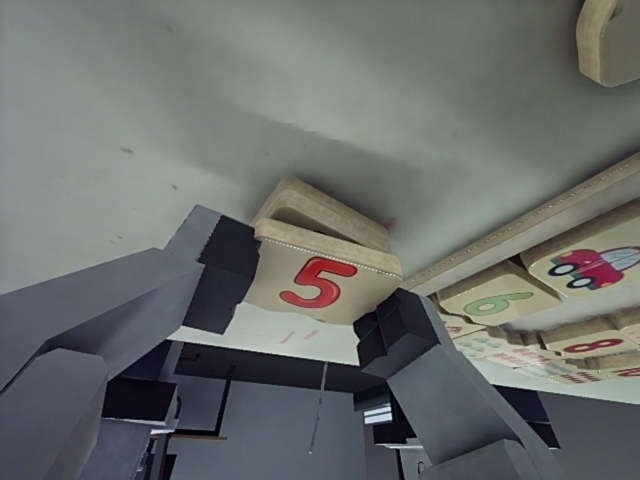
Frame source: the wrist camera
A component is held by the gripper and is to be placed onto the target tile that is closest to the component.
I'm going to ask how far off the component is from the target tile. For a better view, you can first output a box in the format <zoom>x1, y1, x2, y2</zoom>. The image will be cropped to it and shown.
<zoom>180, 100, 490, 410</zoom>
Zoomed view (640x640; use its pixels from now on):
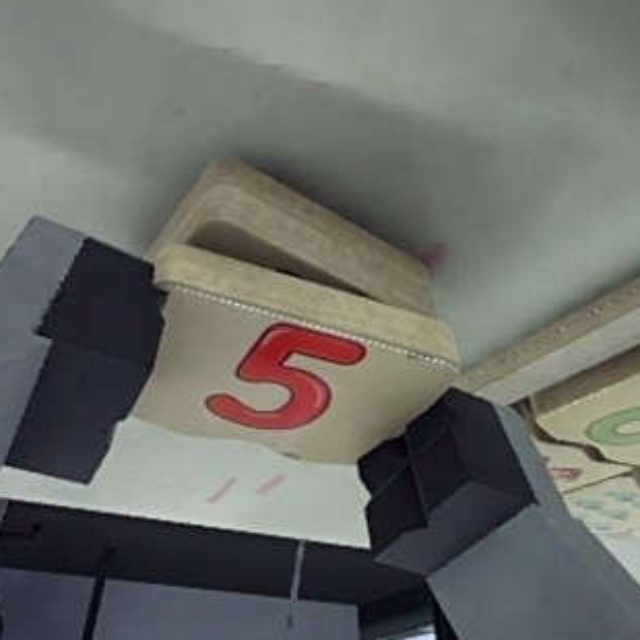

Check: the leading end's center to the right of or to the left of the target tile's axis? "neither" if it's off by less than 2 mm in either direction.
neither

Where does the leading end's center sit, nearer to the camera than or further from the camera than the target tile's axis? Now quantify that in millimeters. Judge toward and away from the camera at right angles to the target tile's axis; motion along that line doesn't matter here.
0.0 mm

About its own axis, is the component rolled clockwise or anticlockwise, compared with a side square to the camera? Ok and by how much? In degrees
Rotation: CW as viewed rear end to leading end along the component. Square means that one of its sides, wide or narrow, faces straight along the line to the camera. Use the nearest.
Clockwise, 17 degrees

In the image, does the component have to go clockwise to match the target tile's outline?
Yes.

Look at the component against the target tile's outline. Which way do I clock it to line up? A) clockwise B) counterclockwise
A

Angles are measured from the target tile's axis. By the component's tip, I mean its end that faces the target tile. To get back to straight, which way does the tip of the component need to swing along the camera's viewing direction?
Toward the camera

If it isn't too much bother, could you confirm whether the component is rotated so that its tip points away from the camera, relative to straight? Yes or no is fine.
Yes

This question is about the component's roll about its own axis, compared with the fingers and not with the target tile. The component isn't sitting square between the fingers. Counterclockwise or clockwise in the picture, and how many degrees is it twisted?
Counterclockwise, 9°

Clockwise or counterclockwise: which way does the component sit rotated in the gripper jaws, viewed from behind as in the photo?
Counterclockwise
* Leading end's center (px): (279, 357)
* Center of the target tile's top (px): (276, 337)
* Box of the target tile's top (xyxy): [123, 222, 436, 406]
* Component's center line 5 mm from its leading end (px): (276, 389)
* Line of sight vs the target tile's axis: 56 degrees
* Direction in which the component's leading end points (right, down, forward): [0.05, -0.70, 0.71]
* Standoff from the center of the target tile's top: 3.0 mm
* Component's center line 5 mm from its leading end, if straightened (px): (277, 392)
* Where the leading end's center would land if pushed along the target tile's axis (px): (280, 337)
